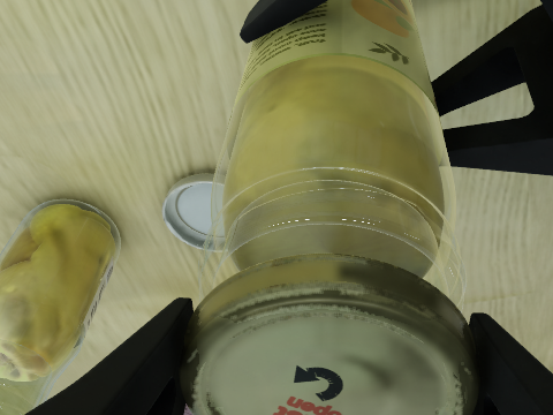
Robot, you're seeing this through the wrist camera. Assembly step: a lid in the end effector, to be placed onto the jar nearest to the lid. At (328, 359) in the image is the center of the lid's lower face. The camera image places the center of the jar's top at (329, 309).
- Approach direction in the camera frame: [0.05, -0.61, 0.79]
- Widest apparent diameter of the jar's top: 266 px
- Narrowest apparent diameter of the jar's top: 161 px
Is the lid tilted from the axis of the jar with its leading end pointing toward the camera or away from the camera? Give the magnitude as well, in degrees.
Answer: Away, 7°
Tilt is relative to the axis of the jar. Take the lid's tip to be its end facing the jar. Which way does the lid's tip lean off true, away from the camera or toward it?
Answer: Away
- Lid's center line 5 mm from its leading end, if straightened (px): (327, 384)
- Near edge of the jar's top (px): (332, 215)
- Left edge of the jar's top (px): (197, 304)
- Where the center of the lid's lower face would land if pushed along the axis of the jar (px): (328, 339)
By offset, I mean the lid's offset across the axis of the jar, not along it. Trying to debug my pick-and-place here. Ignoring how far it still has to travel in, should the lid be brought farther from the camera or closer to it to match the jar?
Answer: Closer
